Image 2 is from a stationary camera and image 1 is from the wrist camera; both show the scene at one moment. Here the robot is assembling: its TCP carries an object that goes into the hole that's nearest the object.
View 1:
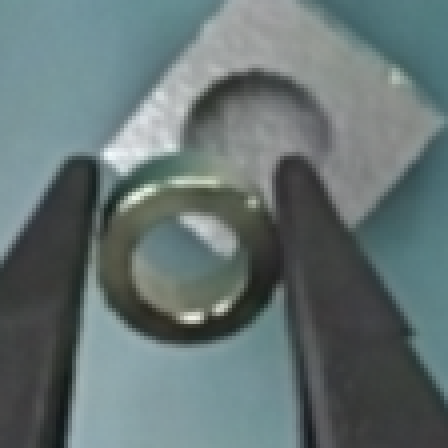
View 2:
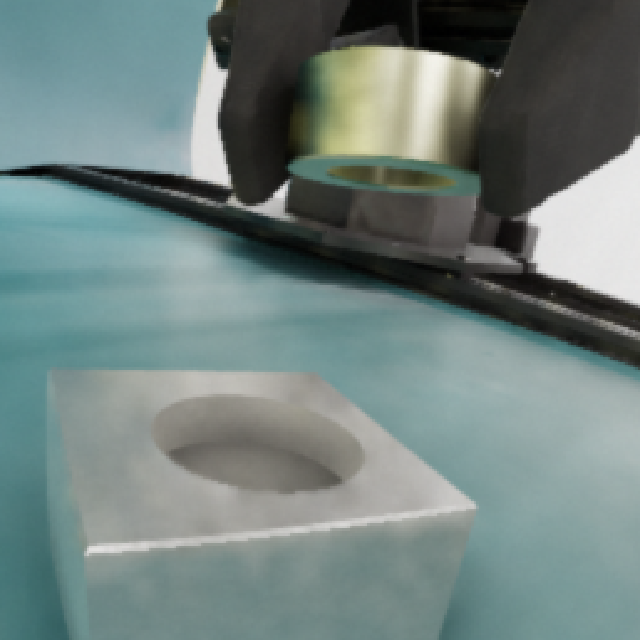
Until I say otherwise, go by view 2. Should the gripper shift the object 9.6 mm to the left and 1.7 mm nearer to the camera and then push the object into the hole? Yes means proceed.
No. Swing the object's tail end 7 degrees to the right and 9 degrees nearer to the camera, pivoting on its leading end. Then make that move, and push it straight in.
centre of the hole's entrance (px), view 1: [255, 145]
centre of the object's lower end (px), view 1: [185, 231]
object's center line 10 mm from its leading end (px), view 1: [188, 261]
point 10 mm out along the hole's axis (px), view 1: [252, 158]
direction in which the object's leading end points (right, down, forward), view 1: [-0.03, -0.17, 0.98]
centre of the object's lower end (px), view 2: [391, 178]
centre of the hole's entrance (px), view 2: [258, 437]
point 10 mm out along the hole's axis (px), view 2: [270, 361]
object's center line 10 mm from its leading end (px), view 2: [401, 97]
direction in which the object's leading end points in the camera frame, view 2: [-0.10, 0.98, 0.14]
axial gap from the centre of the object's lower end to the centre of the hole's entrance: 34.1 mm
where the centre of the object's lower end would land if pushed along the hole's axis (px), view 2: [333, 445]
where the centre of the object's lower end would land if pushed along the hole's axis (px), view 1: [209, 173]
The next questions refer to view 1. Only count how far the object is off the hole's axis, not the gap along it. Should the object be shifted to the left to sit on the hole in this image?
No
